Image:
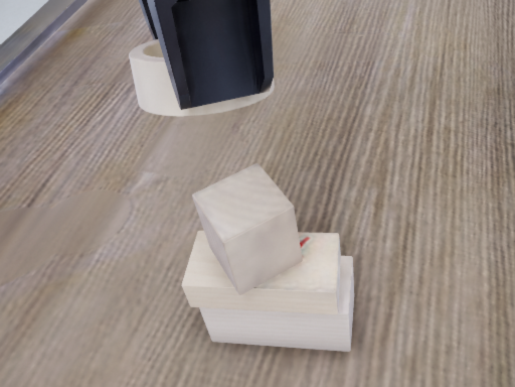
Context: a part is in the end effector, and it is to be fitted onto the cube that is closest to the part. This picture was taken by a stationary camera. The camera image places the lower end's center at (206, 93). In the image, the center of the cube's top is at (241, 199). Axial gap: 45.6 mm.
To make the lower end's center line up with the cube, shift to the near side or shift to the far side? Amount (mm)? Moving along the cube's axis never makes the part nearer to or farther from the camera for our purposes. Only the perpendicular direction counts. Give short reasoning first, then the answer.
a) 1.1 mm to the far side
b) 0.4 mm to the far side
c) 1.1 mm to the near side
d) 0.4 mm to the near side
Lower end at (206, 93), cube at (241, 199)
Gap along the axis ≈ 45.6 mm
Pushed straight on, it lands at (234, 199)
Its miss has a component of 2.1 px to the far side
Scale that way ≈ 1.92 px/mm
Offset = 2.1 / 1.92 = 1.1 mm
Answer: c

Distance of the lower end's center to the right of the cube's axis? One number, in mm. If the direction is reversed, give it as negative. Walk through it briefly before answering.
Lower end at (206, 93), cube at (241, 199)
Gap along the axis ≈ 45.6 mm
Pushed straight on, it lands at (234, 199)
Its miss has a component of 6.1 px left
Scale that way ≈ 2.78 px/mm
Offset = 6.1 / 2.78 = 2.2 mm
Answer: -2.2

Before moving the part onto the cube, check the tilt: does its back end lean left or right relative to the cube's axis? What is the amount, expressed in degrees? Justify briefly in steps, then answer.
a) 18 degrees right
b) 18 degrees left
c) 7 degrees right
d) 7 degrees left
Lower end at (206, 93)
10 mm back along its center line: (202, 60)
If it were straight, that would be at (199, 65)
The difference has a component of 4.0 px right
At about 3.42 px/mm, that's 4.0 / 3.42 = 1.2 mm
Its back end leans asin(1.2 / 10) = 7° that way, so its lower end points left
Answer: c

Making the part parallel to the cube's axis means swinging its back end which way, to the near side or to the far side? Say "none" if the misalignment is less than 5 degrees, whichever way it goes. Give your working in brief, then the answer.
If it were straight, the part would be seen about 58° from end-on
It's seen about 75° from end-on
Its back end leans 75 - 58 = 17° to the far side, so its lower end points to the near side
Answer: Near side
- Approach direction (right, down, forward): [0.16, 0.71, 0.69]
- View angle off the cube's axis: 46 degrees
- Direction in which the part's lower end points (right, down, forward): [0.10, 0.89, 0.44]
